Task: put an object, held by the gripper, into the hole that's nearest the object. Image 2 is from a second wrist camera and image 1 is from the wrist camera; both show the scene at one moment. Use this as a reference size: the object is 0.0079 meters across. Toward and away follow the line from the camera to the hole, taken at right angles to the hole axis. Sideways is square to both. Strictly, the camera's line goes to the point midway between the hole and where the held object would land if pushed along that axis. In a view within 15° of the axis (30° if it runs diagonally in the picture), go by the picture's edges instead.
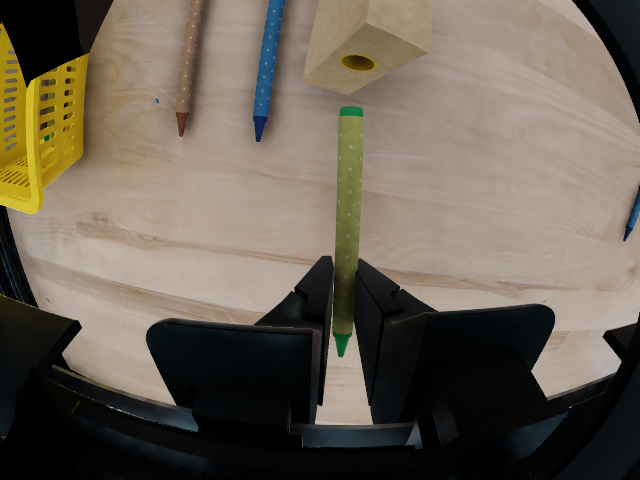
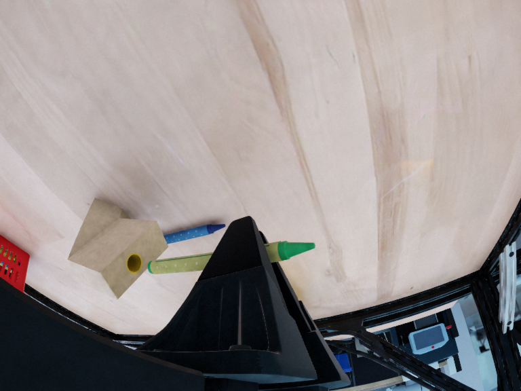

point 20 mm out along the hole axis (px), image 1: (349, 118)
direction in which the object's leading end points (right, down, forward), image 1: [0.02, -0.96, -0.29]
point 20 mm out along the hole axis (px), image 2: (156, 268)
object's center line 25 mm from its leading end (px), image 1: (349, 185)
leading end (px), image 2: (152, 267)
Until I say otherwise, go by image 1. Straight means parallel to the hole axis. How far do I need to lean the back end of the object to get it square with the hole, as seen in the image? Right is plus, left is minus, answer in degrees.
-7.4°
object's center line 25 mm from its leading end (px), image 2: (183, 264)
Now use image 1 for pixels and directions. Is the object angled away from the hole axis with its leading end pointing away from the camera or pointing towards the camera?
towards
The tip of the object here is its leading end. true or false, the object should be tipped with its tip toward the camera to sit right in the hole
false
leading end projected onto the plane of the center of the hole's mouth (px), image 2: (134, 263)
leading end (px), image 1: (351, 108)
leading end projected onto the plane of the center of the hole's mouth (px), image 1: (358, 63)
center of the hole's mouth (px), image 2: (134, 263)
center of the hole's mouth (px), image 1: (357, 63)
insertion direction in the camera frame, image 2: [-0.91, 0.02, 0.42]
